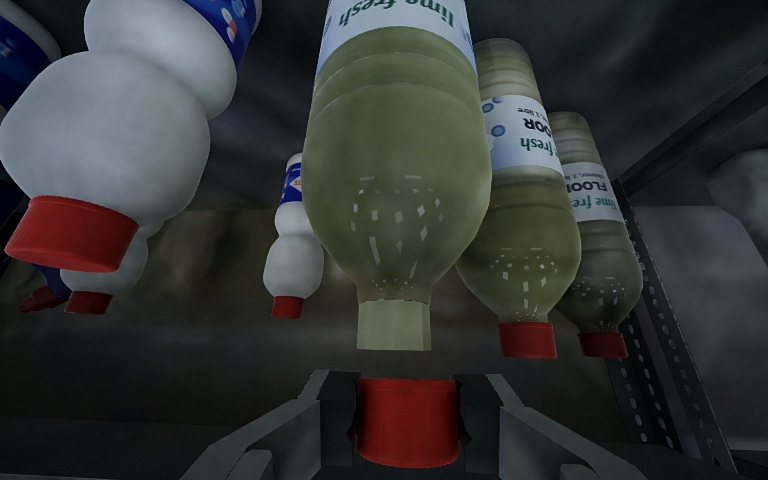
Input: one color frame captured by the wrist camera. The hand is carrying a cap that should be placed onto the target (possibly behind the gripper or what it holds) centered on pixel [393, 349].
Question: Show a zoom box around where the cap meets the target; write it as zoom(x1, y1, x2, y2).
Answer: zoom(320, 290, 510, 480)
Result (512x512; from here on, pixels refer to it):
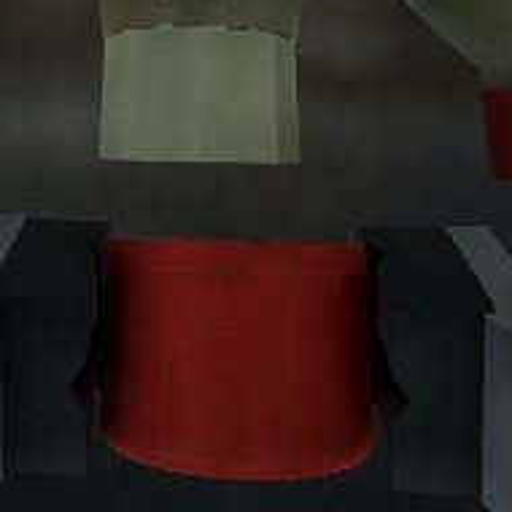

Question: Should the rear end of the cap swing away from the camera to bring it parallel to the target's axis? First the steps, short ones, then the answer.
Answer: Leading end at (232, 240)
10 mm back along its center line: (233, 341)
If it were straight, that would be at (233, 339)
The difference has a component of 2.1 px towards the camera
At about 2.17 px/mm, that's 2.1 / 2.17 = 1.0 mm
Its rear end leans asin(1.0 / 10) = 6° that way, so its leading end points away from the camera
Final answer: Yes
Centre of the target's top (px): (197, 161)
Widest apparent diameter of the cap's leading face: 263 px
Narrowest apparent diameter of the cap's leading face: 3 px
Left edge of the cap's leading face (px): (103, 236)
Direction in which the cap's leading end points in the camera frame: [0.02, -0.88, 0.47]

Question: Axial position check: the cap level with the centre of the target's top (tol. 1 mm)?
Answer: No
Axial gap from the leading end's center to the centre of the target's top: 8.6 mm
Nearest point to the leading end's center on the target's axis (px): (197, 237)
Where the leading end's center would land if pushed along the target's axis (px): (231, 162)
